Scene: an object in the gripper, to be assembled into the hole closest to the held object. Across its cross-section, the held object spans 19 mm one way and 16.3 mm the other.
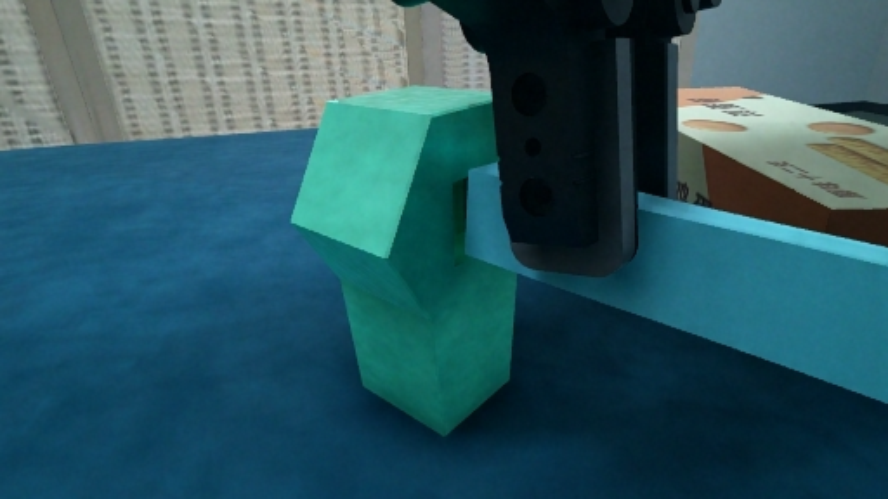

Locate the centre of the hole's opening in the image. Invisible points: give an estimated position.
(478, 214)
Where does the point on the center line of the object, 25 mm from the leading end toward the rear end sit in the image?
(591, 234)
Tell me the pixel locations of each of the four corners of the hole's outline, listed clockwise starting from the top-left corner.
(452, 182), (500, 164), (499, 242), (454, 267)
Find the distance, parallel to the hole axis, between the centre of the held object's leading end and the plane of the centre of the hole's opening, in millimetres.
4.2 mm
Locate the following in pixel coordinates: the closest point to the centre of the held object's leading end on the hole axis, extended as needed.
(492, 218)
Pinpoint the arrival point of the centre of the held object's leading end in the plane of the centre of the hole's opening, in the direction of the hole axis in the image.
(475, 201)
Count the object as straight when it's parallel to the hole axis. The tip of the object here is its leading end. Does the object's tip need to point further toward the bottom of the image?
Yes
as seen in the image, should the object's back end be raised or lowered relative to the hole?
it should be raised.
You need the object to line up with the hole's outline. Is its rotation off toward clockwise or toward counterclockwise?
It's off toward clockwise.
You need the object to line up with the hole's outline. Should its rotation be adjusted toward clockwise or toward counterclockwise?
It should be adjusted toward counterclockwise.
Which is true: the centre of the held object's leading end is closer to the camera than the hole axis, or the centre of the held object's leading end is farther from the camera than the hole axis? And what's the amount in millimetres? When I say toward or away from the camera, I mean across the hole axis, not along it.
2.5 mm closer
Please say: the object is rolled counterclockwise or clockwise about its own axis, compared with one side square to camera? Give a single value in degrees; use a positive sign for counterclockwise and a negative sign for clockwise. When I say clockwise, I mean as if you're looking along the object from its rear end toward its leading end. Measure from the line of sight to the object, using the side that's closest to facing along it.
22
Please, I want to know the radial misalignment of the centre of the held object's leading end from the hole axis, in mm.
3.8
